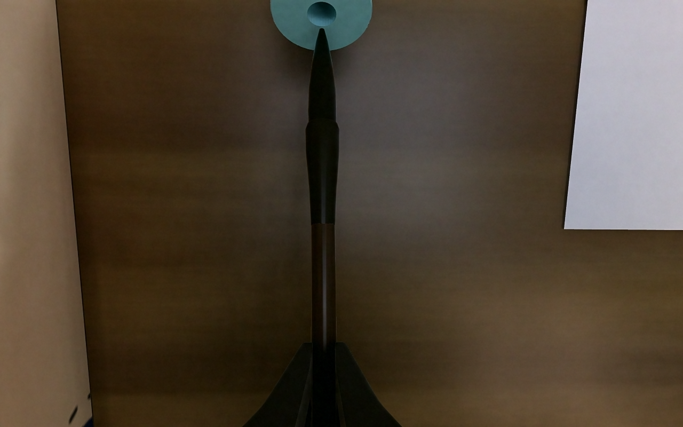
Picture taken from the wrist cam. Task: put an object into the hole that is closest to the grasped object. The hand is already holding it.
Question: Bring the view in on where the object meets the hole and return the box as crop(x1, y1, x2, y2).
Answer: crop(260, 0, 400, 140)
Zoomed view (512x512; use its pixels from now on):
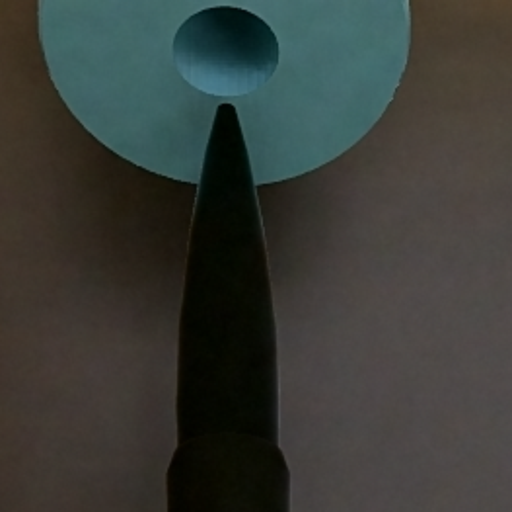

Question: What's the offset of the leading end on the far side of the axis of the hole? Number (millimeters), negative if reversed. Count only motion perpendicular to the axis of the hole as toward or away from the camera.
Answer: 4

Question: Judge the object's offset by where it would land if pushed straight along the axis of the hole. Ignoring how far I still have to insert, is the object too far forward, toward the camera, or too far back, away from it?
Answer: It's too far back.

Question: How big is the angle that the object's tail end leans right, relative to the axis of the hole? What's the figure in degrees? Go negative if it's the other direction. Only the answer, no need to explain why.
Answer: 0

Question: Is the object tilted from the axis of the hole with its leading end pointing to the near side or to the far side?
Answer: Near side

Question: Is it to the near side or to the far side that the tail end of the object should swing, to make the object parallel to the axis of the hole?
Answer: Near side
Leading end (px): [226, 105]
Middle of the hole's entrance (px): [225, 53]
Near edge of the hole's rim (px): [225, 6]
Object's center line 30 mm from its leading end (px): [227, 380]
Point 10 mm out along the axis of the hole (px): [226, 137]
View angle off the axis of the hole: 44°
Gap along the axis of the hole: 2 mm
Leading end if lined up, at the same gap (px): [226, 68]
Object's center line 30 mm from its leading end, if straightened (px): [228, 364]
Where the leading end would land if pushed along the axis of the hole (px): [226, 90]
